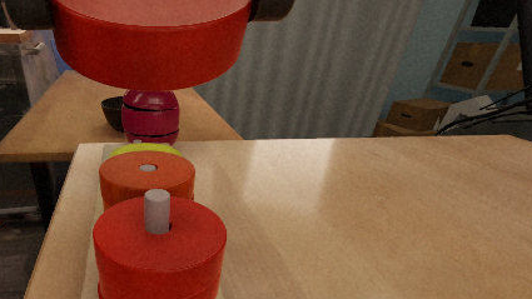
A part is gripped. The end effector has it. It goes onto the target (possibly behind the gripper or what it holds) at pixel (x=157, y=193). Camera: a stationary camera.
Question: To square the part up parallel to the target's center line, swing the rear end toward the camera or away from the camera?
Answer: Away

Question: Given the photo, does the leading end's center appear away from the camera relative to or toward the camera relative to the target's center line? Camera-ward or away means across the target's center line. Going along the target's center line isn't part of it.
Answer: Away

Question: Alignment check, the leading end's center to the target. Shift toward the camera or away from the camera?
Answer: Toward

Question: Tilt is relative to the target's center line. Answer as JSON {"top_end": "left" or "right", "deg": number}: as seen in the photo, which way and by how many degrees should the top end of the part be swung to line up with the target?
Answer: {"top_end": "left", "deg": 2}

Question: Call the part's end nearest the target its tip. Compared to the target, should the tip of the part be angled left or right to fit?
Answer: Right.

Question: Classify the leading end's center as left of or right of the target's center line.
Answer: Left

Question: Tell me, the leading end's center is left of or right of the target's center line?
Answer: Left
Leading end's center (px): (148, 40)
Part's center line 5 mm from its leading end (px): (149, 12)
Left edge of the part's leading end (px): (57, 36)
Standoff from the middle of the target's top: 34.4 mm
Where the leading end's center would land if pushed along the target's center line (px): (149, 190)
